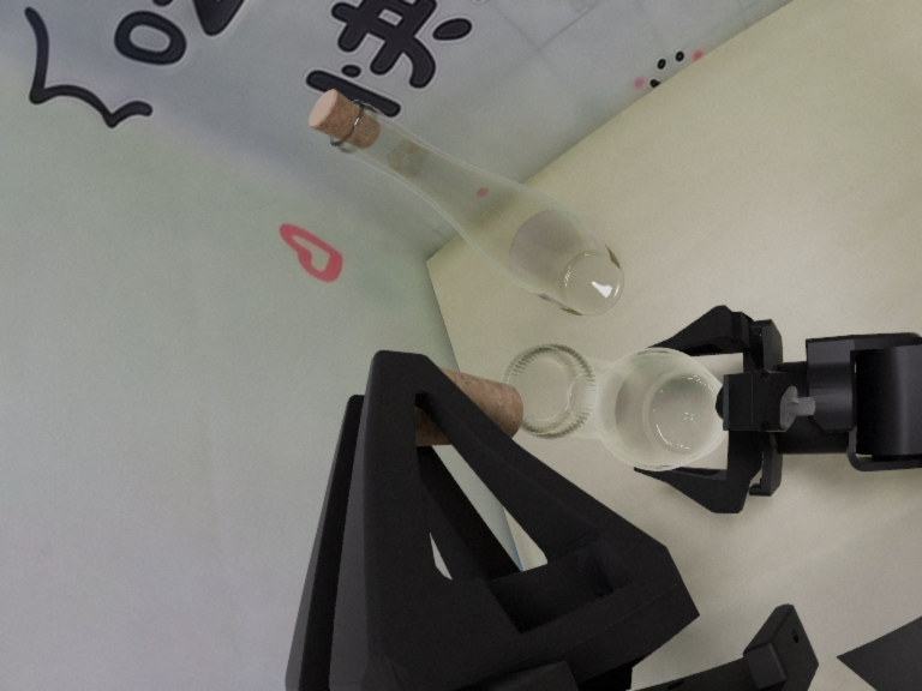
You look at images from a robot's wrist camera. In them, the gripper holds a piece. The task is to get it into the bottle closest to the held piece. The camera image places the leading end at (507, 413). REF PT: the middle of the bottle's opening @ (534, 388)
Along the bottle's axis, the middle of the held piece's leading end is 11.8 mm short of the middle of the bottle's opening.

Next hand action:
Swing the piece's back end 21° toward the viewer, pivoting on its leading end. Shift the piece 0.0084 m toward the top of the picture and 0.0015 m toward the viewer. Then guide it straight in.
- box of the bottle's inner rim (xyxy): [505, 354, 566, 424]
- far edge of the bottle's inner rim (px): (505, 385)
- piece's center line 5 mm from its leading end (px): (492, 412)
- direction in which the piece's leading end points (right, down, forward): [0.86, 0.16, 0.48]
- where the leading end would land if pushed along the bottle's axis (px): (527, 414)
